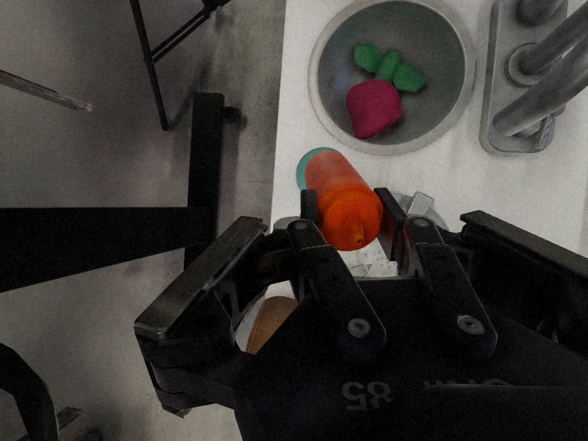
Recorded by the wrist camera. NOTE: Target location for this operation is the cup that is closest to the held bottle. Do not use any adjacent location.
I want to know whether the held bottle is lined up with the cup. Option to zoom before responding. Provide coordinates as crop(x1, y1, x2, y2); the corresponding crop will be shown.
crop(180, 40, 450, 310)
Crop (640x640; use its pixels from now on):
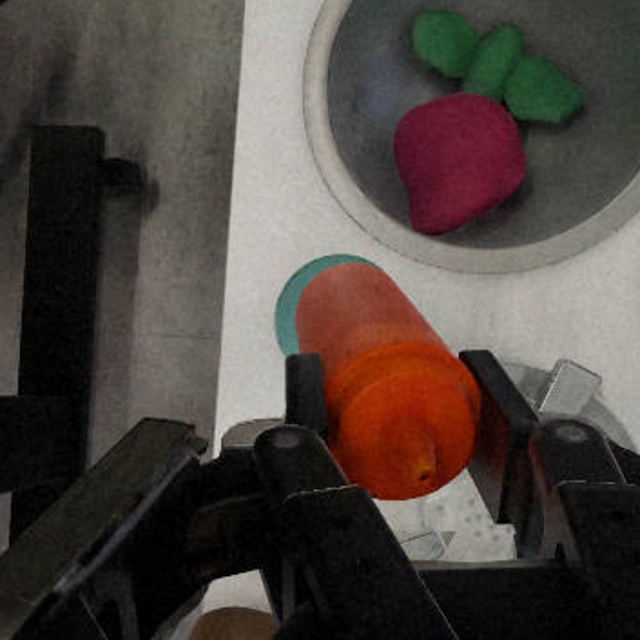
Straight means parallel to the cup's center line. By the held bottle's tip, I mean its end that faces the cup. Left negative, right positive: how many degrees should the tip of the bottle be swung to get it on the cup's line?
10°
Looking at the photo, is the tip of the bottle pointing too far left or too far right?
It's pointing too far left.
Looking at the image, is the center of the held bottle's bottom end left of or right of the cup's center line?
Right
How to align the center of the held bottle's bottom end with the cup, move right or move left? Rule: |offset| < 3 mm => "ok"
Left
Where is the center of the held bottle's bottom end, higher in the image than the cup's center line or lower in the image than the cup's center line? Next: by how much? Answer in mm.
Lower, 4 mm
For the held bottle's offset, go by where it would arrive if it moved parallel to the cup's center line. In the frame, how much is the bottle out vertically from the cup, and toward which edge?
4 mm, toward the bottom edge
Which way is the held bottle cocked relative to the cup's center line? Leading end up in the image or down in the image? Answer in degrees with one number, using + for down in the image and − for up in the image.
-21
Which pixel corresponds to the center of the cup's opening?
[338, 319]
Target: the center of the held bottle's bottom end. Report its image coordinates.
[349, 317]
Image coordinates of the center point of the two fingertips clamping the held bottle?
[385, 390]
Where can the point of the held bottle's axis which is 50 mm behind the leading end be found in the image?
[374, 370]
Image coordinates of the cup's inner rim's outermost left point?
[276, 321]
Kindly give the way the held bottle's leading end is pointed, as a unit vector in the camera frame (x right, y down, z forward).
[-0.02, -0.40, 0.92]
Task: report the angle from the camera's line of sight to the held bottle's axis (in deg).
17°
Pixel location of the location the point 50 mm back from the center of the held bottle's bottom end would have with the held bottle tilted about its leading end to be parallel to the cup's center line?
[337, 294]
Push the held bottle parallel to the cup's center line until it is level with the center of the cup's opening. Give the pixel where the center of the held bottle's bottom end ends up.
[356, 329]
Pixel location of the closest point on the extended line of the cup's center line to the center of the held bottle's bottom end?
[328, 305]
